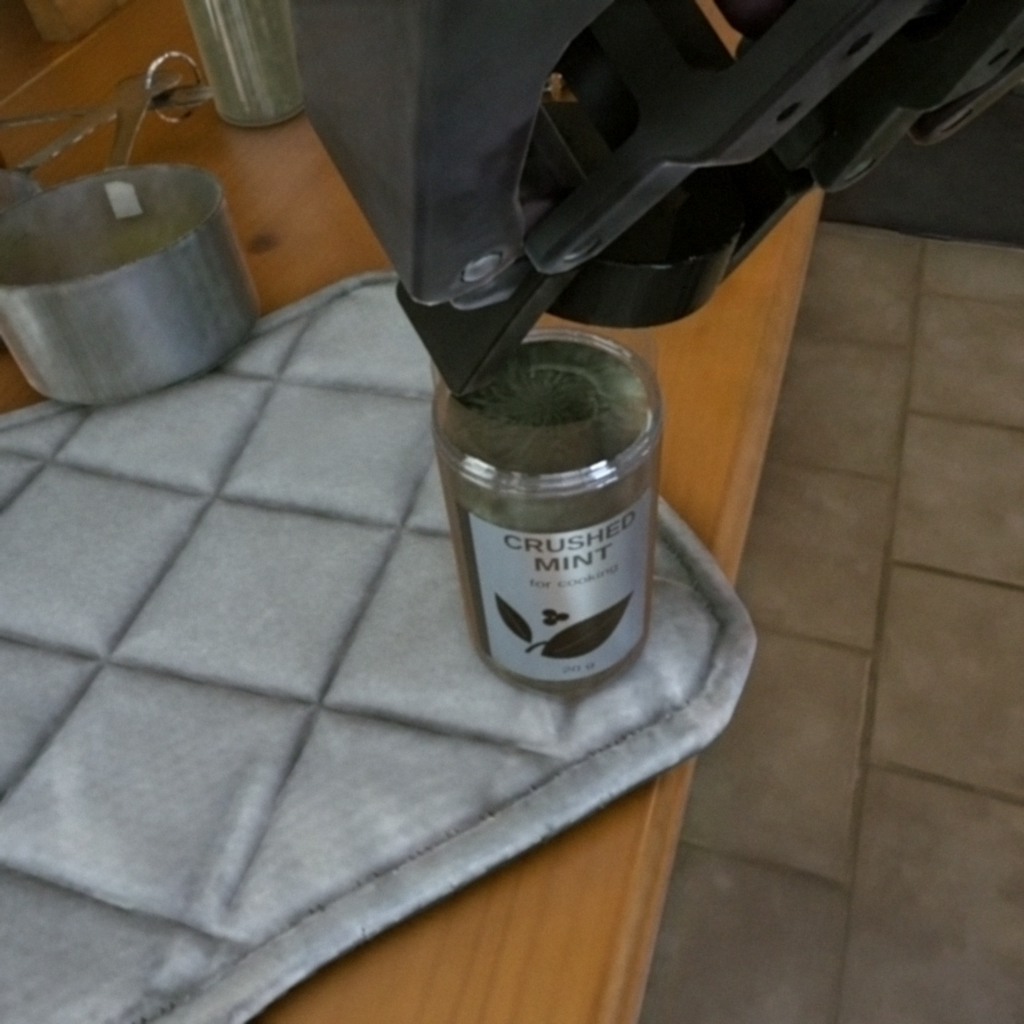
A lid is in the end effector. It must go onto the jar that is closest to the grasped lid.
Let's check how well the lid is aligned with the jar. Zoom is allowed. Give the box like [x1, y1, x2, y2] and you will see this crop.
[250, 10, 830, 590]
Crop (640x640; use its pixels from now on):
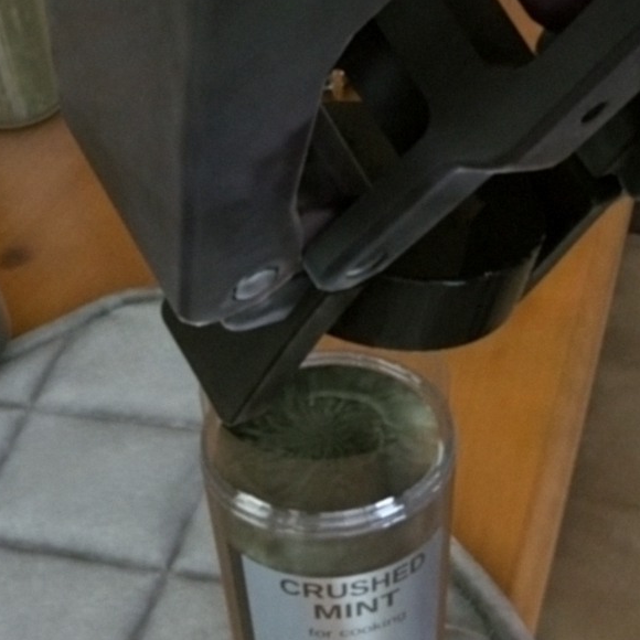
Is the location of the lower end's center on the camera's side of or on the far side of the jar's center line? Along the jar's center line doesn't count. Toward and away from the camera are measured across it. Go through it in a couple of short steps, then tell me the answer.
Lower end at [375, 253], jar at [323, 376]
Gap along the axis ≈ 17.5 mm
Pushed straight on, it lands at [376, 346]
Its miss has a component of 27.7 px away from the camera
Scale that way ≈ 3.94 px/mm
Offset = 27.7 / 3.94 = 7.0 mm
Answer: Far side
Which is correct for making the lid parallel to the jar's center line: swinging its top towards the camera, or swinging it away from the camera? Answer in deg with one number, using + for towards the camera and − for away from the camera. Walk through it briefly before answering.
Lower end at [375, 253]
10 mm back along its center line: [392, 195]
If it were straight, that would be at [374, 193]
The difference has a component of 1.1 px towards the camera
At about 3.72 px/mm, that's 1.1 / 3.72 = 0.3 mm
Its top leans asin(0.3 / 10) = 2° that way, so its lower end points away from the camera
Answer: -2
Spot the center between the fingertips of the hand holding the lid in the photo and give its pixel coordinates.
[328, 322]
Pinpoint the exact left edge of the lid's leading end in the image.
[227, 230]
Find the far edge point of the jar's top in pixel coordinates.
[322, 300]
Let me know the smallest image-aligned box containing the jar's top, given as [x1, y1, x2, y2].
[199, 301, 449, 465]
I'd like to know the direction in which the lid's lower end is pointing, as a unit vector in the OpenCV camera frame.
[-0.17, 0.62, 0.77]
